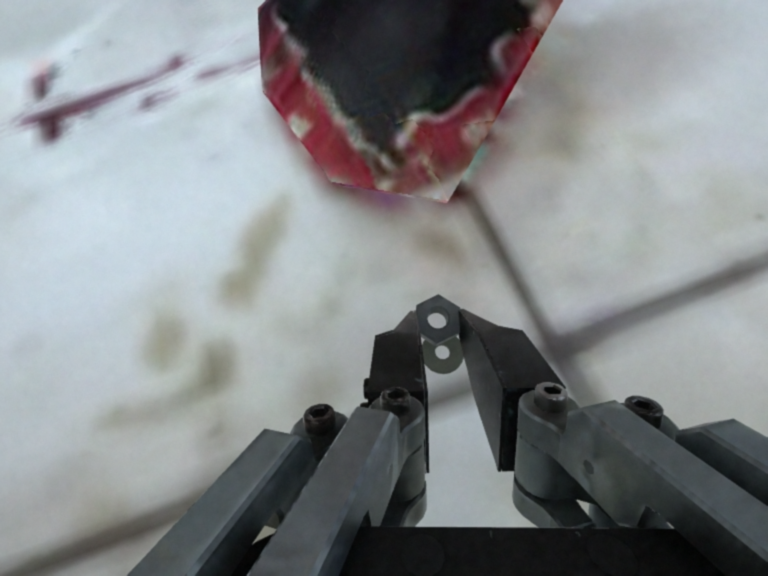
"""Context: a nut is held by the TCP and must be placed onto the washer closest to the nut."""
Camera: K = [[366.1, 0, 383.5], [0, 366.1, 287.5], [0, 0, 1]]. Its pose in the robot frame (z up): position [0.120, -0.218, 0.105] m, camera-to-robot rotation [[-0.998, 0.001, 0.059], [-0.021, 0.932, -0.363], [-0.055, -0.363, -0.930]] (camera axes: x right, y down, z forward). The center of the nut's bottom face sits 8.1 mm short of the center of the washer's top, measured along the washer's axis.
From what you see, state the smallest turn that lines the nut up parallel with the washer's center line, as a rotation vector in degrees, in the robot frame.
[4, 0, 0]
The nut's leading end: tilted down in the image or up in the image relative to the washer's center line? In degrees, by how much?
Up, 3.7 degrees
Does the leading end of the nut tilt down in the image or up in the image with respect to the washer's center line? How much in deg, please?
Up, 3.7 degrees
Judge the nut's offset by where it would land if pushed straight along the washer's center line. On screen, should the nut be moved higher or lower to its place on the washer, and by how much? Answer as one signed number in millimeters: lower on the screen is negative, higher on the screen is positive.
-8.8 mm
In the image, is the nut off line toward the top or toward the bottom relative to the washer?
Toward the top
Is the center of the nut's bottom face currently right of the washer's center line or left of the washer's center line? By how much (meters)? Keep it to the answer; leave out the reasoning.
Left, 0.0026 m
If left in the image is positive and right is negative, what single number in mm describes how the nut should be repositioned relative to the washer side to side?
-2.6 mm
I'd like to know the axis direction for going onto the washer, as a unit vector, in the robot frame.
[0.00, 0.00, -1.00]
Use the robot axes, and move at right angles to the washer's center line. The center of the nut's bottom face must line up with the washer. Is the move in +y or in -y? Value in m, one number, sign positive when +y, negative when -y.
+0.0087
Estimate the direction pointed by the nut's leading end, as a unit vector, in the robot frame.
[0.00, -0.06, -1.00]
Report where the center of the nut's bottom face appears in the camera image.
(436, 322)
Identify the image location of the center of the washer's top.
(442, 351)
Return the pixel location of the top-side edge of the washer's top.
(441, 330)
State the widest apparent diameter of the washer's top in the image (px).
44 px
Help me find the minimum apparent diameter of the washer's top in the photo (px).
42 px
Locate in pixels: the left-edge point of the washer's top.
(420, 351)
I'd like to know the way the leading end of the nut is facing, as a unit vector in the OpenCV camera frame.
[0.06, 0.30, 0.95]
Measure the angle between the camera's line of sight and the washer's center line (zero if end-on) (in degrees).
12.8 degrees
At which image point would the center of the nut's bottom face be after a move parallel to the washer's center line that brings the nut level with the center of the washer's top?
(434, 328)
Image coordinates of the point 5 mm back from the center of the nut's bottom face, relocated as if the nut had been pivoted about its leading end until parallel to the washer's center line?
(437, 318)
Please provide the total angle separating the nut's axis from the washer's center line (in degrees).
3.7 degrees
